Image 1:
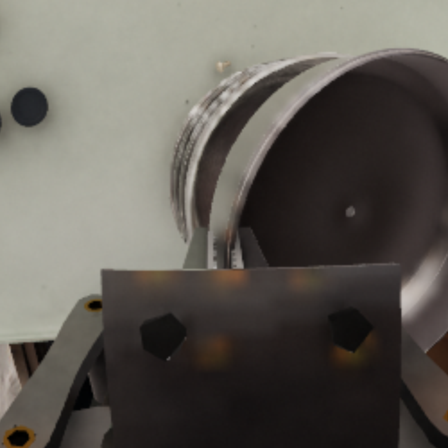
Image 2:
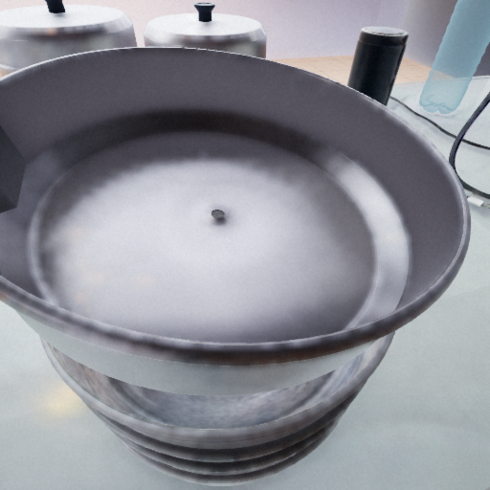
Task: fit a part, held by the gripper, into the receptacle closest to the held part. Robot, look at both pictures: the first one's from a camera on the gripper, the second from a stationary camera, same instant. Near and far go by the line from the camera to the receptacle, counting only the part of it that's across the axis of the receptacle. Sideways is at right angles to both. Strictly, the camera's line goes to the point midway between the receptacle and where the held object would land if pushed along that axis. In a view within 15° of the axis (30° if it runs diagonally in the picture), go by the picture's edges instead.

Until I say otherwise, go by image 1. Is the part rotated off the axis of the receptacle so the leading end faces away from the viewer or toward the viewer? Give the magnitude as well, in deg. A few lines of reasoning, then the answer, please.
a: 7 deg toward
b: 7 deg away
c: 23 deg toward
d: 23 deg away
Leading end at (348, 210)
30 mm back along its center line: (387, 230)
If it were straight, that would be at (383, 226)
The difference has a component of 6.5 px away from the viewer
At about 1.78 px/mm, that's 6.5 / 1.78 = 3.7 mm
Its rear end leans asin(3.7 / 30) = 7° that way, so its leading end points toward the viewer
Answer: a
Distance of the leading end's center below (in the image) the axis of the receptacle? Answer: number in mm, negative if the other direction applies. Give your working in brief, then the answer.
Leading end at (348, 210), receptacle at (334, 202)
Gap along the axis ≈ 18.4 mm
Pushed straight in, it lands at (331, 202)
Its miss has a component of 1.6 px toward the bottom of the picture
Scale that way ≈ 1.9 px/mm
Offset = 1.6 / 1.9 = 0.8 mm
Answer: +0.8
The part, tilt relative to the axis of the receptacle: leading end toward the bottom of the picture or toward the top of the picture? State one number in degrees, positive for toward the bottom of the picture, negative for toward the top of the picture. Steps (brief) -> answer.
Leading end at (348, 210)
30 mm back along its center line: (387, 230)
If it were straight, that would be at (383, 226)
The difference has a component of 2.0 px toward the bottom of the picture
At about 2.29 px/mm, that's 2.0 / 2.29 = 0.9 mm
Its rear end leans asin(0.9 / 30) = 2° that way, so its leading end points toward the top of the picture
Answer: -2
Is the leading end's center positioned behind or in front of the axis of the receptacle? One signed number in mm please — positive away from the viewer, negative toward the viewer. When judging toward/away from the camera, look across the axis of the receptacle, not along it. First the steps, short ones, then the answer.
Image 1: leading end at (348, 210), receptacle at (334, 202)
Image 2: leading end at (217, 217), receptacle at (223, 247)
Let g be the gap along the axis, d the offset away from image 1's camera, and s the offset downward in image 1
s ≈ 0.9 mm
In image 1 it looks 7.8 mm out along the axis: 0.52 g + 0.85 d = 7.8
In image 2 it looks 12.8 mm out along the axis: 0.71 g - 0.15 d - 0.68 s = 12.8
Solving: g = 18.4 mm, d = -2.1 mm
Answer: -2.1
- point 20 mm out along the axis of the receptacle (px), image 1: (354, 211)
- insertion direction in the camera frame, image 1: [-0.40, -0.19, 0.90]
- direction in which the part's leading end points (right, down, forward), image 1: [-0.49, -0.26, 0.84]
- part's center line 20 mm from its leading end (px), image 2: (221, 177)
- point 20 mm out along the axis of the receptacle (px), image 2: (222, 213)
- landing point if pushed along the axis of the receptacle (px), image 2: (218, 248)
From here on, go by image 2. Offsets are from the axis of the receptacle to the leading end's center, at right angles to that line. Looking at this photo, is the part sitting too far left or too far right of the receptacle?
It's sitting too far left.
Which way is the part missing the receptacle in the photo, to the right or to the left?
It's missing it to the left.
